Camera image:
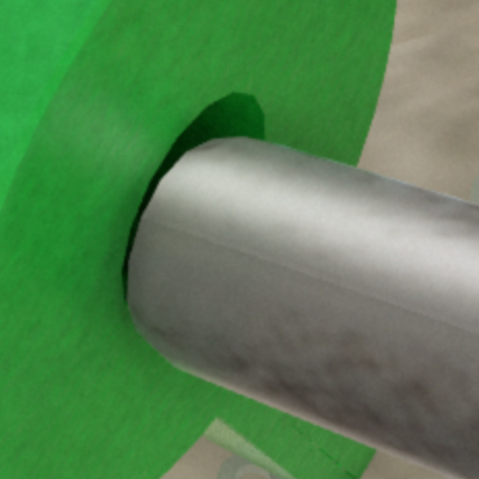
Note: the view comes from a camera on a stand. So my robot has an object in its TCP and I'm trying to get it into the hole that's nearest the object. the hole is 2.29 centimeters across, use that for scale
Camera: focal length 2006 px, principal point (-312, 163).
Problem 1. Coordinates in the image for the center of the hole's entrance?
(195, 207)

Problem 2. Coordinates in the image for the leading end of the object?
(193, 244)

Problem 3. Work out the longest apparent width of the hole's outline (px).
248

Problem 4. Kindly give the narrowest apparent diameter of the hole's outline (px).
99

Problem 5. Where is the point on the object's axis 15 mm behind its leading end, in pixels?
(341, 296)

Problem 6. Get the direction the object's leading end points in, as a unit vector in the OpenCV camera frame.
[-0.67, -0.27, 0.69]

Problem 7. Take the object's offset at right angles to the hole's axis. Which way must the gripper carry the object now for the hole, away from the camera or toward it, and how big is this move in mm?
Away from the camera, 3 mm.

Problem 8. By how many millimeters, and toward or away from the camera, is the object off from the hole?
3 mm toward the camera.

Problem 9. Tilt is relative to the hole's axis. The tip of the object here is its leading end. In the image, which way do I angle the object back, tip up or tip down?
Tip up

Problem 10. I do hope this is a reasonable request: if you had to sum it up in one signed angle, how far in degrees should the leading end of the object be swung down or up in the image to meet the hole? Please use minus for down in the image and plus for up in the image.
+6°

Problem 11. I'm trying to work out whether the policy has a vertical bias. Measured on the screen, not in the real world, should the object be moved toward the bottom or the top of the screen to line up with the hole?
Top

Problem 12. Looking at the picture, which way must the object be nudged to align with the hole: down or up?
Up

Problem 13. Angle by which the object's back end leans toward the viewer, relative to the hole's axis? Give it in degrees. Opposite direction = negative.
7

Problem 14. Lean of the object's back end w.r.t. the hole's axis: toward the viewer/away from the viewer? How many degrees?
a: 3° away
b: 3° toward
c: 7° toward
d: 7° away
c
